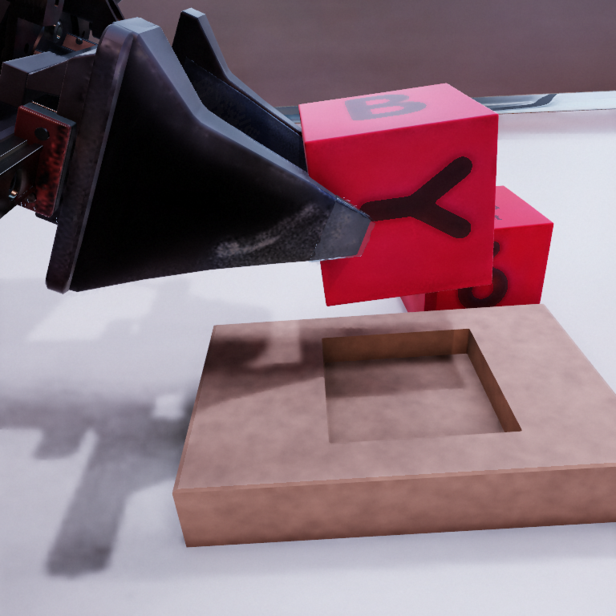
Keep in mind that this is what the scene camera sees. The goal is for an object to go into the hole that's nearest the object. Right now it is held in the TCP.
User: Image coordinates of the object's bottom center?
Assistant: [394, 260]

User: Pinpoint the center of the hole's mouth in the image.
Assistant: [408, 378]

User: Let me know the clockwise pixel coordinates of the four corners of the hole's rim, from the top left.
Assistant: [321, 338], [469, 328], [522, 431], [329, 443]

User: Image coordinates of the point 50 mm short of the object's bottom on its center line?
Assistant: [385, 108]

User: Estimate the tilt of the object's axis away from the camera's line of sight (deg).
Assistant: 64°

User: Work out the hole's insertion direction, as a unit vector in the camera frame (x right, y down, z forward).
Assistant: [0.07, 0.87, 0.49]

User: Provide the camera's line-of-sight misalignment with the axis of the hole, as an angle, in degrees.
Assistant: 53°

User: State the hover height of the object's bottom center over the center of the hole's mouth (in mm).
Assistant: 31.7 mm

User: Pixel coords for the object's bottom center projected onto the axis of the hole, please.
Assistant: [411, 294]

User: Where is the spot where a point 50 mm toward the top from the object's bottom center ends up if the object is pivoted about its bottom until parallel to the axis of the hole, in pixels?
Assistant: [396, 106]

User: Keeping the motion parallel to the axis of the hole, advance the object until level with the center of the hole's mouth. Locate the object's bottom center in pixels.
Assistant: [392, 338]

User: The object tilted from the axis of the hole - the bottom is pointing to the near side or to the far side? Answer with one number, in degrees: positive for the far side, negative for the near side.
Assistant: +1

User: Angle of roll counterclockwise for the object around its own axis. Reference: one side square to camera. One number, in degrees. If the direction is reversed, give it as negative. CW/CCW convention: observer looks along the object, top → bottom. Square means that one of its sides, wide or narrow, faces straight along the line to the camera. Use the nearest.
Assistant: +9

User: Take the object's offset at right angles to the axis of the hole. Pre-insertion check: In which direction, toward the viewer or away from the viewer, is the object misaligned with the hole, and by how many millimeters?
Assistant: Away from the viewer, 24.2 mm

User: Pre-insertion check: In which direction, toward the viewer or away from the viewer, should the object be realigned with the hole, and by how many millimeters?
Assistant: Toward the viewer, 24.2 mm

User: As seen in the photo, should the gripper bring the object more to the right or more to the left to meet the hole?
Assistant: It should bring it more to the right.

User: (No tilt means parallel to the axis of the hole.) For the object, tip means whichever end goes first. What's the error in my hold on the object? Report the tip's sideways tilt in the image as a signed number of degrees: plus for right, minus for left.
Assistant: 3°

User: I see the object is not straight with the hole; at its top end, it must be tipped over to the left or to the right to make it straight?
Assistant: It must be tipped to the right.
